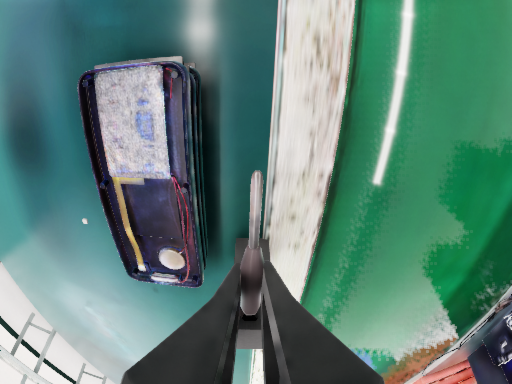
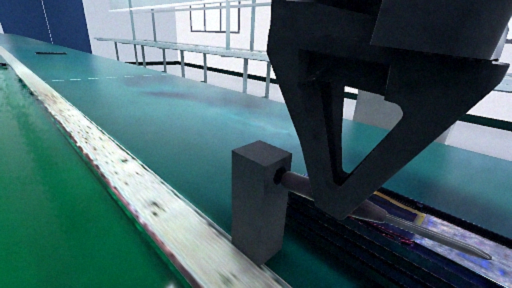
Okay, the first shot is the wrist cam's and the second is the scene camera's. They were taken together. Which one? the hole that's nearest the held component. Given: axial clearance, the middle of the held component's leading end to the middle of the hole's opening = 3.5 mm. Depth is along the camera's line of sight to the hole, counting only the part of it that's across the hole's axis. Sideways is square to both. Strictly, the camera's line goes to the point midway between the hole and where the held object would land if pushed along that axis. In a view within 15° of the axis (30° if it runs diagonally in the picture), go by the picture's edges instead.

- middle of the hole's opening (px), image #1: (249, 313)
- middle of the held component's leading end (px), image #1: (250, 309)
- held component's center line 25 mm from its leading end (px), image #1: (251, 285)
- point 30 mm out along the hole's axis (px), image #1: (251, 279)
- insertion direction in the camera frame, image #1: [-0.05, 0.85, 0.52]
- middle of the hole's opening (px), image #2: (279, 175)
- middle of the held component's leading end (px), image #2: (284, 178)
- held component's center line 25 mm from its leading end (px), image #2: (324, 194)
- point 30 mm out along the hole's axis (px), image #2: (326, 199)
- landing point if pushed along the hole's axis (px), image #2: (279, 176)
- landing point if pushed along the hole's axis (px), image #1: (249, 312)

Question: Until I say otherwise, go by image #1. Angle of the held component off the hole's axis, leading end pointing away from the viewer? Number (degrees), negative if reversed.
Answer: 6

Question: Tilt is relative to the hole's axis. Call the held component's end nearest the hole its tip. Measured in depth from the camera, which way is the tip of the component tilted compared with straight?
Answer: Away from the camera
